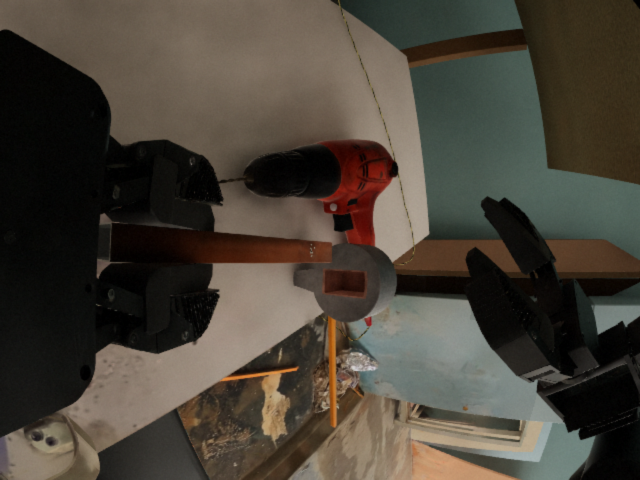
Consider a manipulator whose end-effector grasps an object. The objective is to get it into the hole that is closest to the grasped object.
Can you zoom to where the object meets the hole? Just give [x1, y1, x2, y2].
[170, 120, 460, 410]
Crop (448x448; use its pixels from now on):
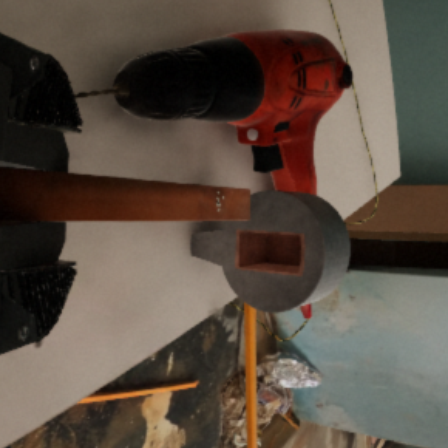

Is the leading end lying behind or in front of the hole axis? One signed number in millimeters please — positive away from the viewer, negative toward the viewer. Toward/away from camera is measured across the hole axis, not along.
16

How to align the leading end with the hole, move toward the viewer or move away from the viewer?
Toward

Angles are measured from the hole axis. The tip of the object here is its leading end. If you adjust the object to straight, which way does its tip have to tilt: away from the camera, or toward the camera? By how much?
Toward the camera, 3.0 degrees

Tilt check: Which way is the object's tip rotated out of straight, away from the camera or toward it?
The tip is rotated 3.0° away from the camera.

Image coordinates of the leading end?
(221, 203)

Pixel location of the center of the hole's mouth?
(268, 252)

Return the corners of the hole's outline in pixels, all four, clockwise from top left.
(239, 231), (301, 235), (300, 273), (238, 267)

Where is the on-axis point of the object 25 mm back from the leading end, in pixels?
(197, 203)

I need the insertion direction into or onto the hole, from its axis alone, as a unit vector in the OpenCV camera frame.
[0.58, 0.05, 0.81]

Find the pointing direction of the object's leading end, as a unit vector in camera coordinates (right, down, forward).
[0.54, 0.05, 0.84]

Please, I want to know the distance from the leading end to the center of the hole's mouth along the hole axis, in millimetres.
26

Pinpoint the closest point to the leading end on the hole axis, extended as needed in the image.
(245, 254)

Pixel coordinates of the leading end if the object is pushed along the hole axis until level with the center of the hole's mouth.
(246, 204)
